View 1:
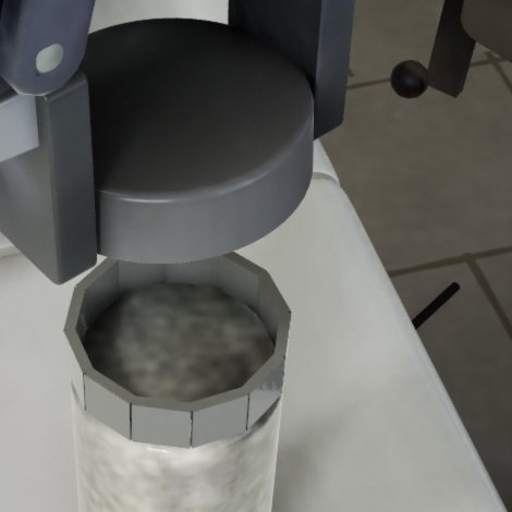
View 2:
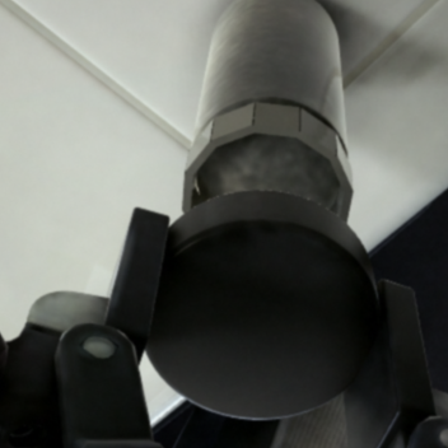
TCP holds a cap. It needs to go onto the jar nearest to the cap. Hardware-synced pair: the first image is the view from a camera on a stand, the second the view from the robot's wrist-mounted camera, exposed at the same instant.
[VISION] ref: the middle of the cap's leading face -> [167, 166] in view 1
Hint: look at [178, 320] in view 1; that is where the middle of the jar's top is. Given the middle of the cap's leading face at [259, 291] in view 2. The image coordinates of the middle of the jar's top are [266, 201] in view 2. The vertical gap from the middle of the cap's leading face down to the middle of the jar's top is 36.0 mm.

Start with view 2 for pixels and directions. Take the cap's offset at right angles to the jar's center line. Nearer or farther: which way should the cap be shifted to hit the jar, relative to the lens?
Farther
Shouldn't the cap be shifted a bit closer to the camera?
No
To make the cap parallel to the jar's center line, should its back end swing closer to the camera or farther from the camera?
Farther
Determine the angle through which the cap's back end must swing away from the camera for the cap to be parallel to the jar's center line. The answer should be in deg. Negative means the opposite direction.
5
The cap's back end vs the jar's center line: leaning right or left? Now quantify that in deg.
Right, 1°
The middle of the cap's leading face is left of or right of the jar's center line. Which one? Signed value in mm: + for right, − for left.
-1
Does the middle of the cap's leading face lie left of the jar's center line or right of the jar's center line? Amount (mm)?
Left, 1 mm
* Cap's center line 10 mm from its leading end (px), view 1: [164, 115]
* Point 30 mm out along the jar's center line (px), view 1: [179, 196]
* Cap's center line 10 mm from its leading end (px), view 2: [258, 320]
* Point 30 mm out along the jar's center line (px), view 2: [262, 280]
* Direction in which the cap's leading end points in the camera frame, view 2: [0.03, -0.53, 0.85]
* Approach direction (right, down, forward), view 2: [0.06, -0.60, 0.80]
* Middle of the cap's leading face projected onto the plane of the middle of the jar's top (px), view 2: [264, 194]
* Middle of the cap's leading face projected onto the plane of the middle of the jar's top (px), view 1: [167, 317]
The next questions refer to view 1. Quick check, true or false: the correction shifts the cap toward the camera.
True
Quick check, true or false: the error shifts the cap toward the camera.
False
